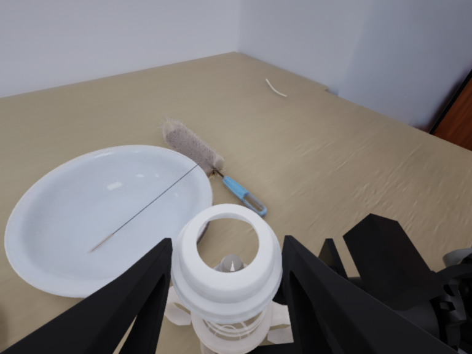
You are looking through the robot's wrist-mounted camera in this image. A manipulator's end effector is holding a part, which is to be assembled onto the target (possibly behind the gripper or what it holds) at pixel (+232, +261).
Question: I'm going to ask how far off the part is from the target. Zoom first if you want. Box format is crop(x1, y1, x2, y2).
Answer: crop(110, 174, 290, 354)
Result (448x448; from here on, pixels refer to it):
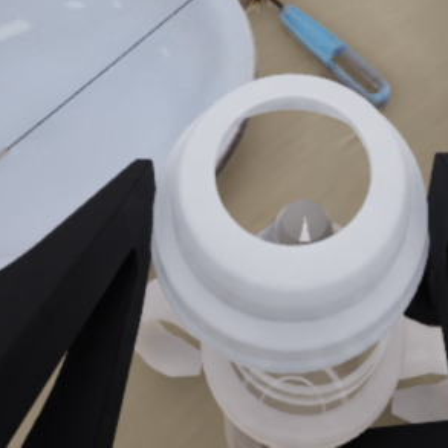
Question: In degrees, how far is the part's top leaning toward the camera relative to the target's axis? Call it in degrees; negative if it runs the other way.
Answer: 9
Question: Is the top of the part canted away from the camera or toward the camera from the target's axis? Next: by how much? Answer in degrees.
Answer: toward, 9°
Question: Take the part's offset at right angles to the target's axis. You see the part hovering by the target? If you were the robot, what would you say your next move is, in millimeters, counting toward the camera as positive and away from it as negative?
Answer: -5.9 mm
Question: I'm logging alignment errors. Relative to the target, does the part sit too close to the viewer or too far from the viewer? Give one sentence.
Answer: It sits too close to the viewer.
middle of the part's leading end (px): (291, 217)
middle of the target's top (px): (305, 217)
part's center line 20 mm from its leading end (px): (293, 174)
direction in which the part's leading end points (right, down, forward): [-0.05, 0.62, 0.78]
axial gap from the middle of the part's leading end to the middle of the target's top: 10.4 mm
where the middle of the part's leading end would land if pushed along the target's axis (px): (289, 243)
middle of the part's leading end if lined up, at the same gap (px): (308, 191)
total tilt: 9°
